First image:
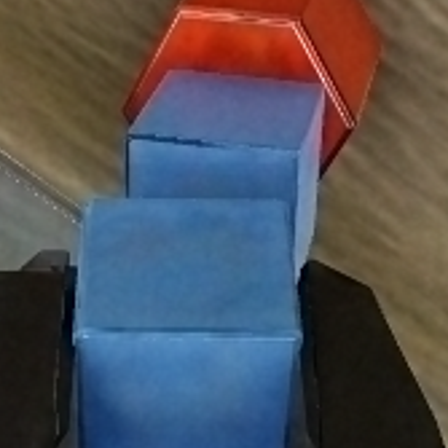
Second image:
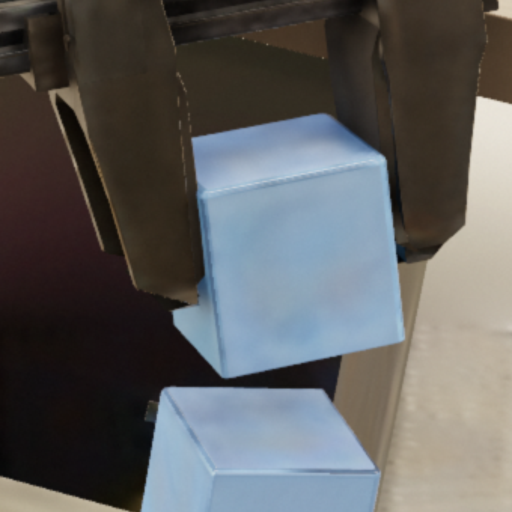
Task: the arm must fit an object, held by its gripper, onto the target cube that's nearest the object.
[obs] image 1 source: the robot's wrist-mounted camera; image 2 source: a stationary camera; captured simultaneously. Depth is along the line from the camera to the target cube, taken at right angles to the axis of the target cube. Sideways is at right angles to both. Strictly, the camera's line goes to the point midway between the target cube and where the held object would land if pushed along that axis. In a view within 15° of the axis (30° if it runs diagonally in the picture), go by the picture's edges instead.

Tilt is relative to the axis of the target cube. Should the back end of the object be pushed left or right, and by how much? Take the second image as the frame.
Right, 16°
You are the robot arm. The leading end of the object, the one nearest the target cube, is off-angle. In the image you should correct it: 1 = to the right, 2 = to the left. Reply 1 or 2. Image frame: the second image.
2
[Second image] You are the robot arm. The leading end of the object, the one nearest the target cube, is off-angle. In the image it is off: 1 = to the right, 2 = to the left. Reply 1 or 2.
1
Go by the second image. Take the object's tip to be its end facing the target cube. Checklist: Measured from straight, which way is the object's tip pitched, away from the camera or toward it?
The tip is pitched 3° toward the camera.
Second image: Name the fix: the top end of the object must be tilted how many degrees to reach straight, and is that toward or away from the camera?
3 degrees toward the camera
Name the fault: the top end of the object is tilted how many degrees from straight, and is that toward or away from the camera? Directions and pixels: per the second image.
3 degrees away from the camera
